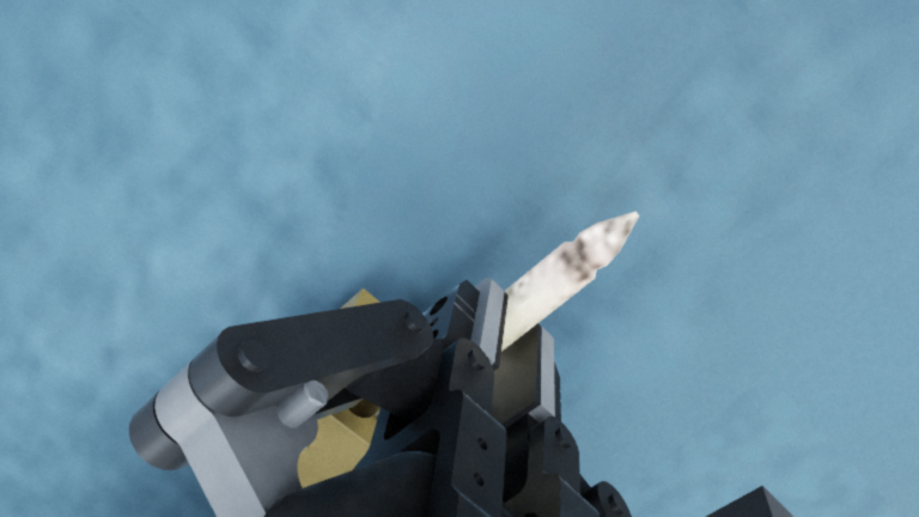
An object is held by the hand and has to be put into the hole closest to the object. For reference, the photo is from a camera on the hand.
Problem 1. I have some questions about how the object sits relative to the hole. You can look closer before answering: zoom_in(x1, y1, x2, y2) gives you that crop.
zoom_in(290, 320, 460, 490)
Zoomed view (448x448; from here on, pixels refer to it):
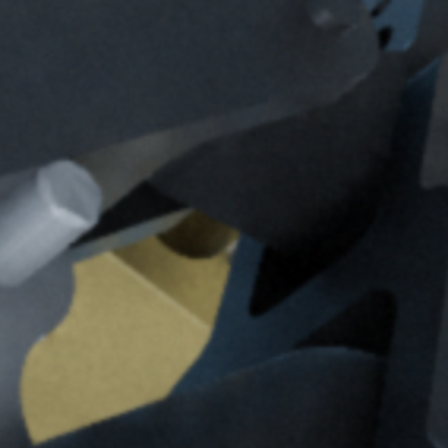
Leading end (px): (241, 263)
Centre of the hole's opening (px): (184, 205)
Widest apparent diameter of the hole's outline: 118 px
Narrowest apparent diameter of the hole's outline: 82 px
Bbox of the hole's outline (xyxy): [135, 152, 232, 259]
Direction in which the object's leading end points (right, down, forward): [-0.71, 0.61, 0.34]
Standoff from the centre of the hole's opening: 2 mm
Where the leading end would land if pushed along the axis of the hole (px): (231, 270)
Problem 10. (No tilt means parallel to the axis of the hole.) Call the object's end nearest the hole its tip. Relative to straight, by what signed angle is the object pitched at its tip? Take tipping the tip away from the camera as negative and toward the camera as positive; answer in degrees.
+11°
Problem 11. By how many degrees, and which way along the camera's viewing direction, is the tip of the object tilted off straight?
11° toward the camera
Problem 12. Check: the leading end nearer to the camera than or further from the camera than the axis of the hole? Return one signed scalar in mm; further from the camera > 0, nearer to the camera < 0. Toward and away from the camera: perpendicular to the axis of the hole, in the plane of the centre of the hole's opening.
0
